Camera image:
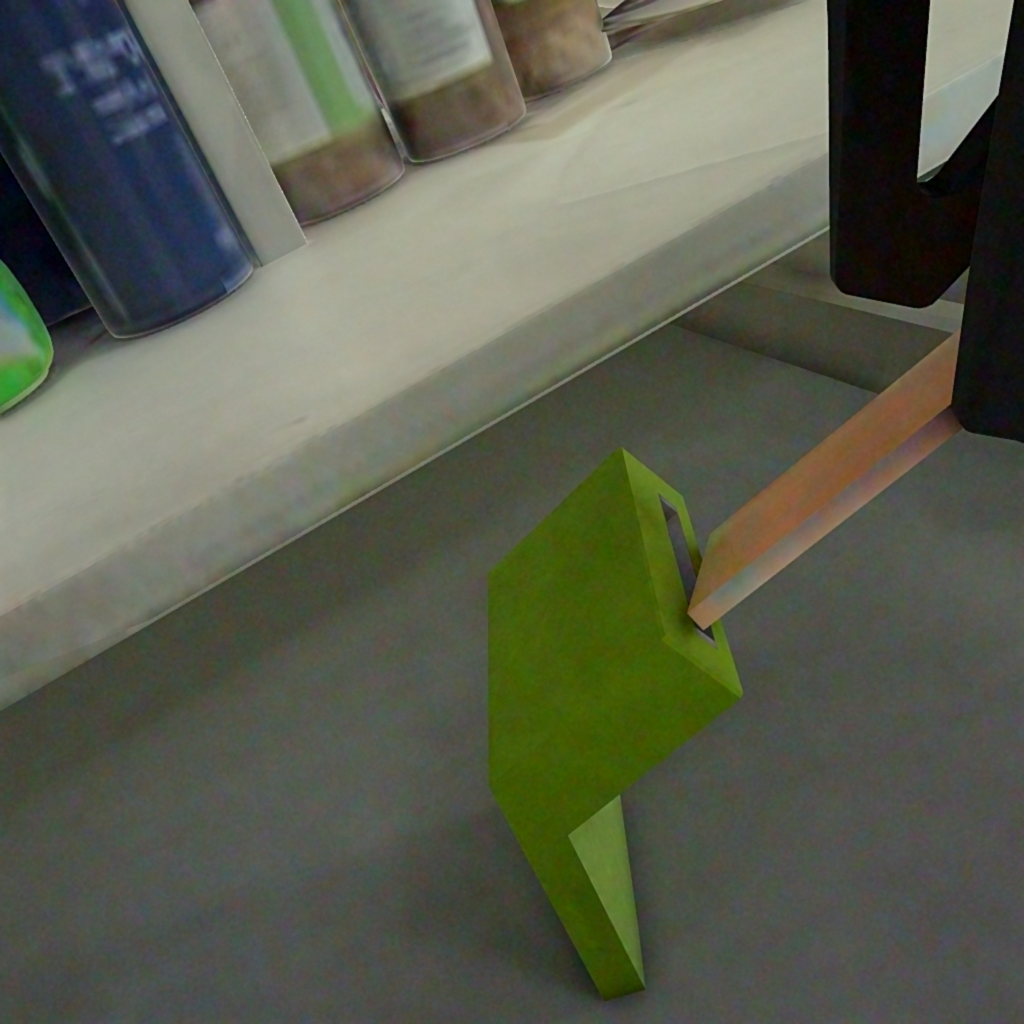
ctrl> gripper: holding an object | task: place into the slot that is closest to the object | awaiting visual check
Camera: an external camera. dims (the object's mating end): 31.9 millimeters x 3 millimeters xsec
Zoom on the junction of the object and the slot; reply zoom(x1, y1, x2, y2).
zoom(444, 200, 1024, 780)
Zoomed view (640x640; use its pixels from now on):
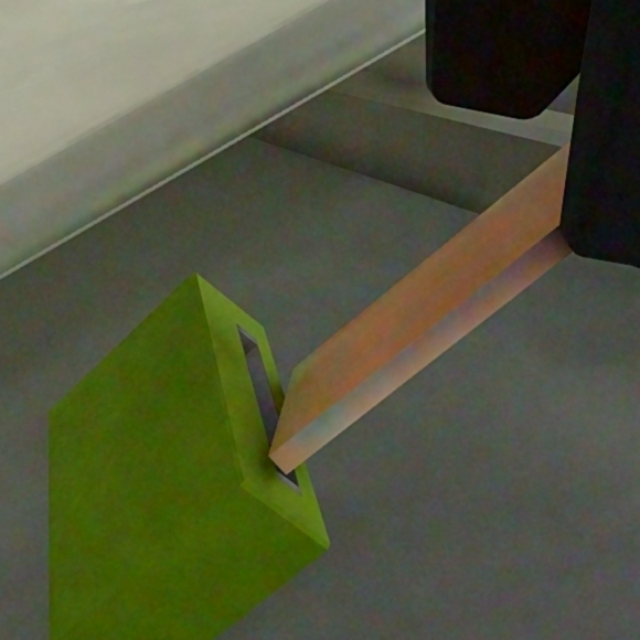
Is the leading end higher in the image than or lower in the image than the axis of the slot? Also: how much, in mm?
lower, 3.4 mm
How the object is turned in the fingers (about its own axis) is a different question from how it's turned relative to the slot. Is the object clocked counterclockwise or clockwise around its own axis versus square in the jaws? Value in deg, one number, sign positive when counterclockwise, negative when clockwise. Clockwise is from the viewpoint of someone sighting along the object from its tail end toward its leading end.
-28
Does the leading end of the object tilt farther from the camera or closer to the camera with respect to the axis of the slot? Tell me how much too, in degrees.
0 deg
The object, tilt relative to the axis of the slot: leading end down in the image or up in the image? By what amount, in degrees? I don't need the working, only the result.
up, 2 deg
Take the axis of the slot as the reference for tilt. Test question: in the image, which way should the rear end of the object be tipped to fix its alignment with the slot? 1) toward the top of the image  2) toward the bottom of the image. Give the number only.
1
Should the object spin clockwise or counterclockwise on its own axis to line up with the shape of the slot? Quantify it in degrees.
counterclockwise, 21 deg
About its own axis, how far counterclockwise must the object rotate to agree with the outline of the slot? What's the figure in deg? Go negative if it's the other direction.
21
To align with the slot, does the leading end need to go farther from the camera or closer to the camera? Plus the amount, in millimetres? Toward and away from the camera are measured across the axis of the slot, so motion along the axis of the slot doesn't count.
farther, 3.9 mm
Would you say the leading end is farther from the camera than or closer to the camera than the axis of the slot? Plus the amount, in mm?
closer, 3.9 mm
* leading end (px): [288, 417]
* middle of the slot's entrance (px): [266, 401]
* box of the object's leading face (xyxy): [268, 370, 305, 475]
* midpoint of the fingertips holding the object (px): [544, 177]
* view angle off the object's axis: 73 deg
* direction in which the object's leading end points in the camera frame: [-0.68, 0.62, 0.38]
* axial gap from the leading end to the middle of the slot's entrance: 2.1 mm
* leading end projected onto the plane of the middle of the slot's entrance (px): [276, 427]
